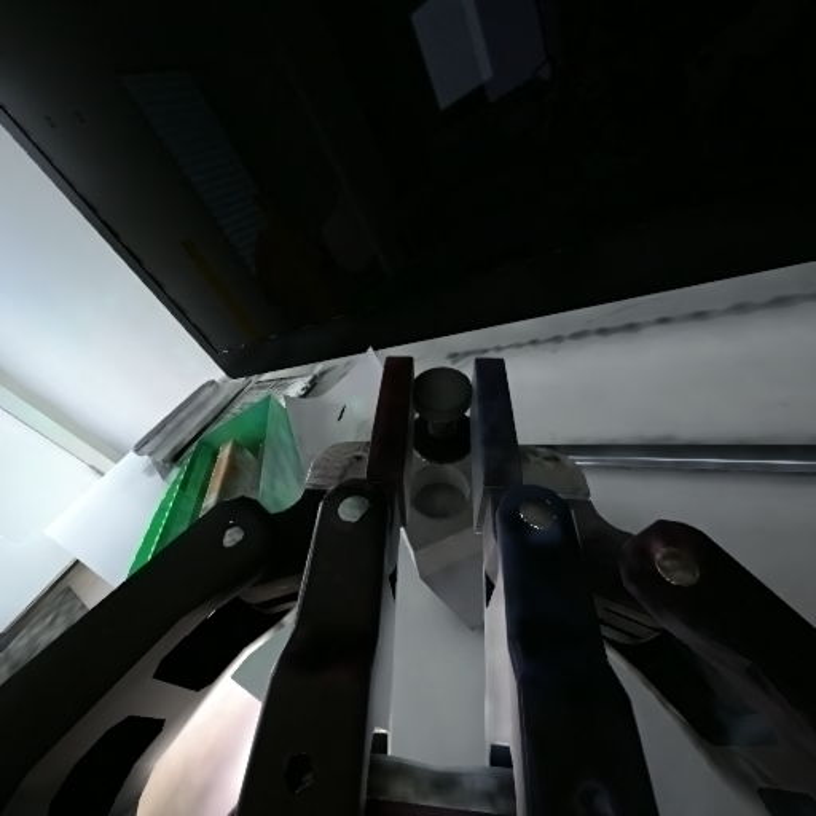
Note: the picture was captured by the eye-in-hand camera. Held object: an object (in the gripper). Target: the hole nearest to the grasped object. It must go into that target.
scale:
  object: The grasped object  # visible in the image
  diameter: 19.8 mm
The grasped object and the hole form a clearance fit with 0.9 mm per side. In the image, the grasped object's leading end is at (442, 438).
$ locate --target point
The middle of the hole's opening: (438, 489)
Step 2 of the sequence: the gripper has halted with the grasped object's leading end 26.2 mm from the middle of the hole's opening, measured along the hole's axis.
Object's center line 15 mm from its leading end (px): (441, 404)
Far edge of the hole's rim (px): (436, 463)
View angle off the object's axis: 37°
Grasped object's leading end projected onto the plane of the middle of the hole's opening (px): (445, 482)
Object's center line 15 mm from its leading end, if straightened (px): (440, 404)

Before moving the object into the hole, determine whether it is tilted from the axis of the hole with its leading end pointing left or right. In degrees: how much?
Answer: 1° left

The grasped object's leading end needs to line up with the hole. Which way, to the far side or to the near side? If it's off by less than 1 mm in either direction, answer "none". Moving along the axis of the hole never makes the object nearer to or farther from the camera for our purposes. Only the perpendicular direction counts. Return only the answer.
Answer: Near side
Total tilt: 1°
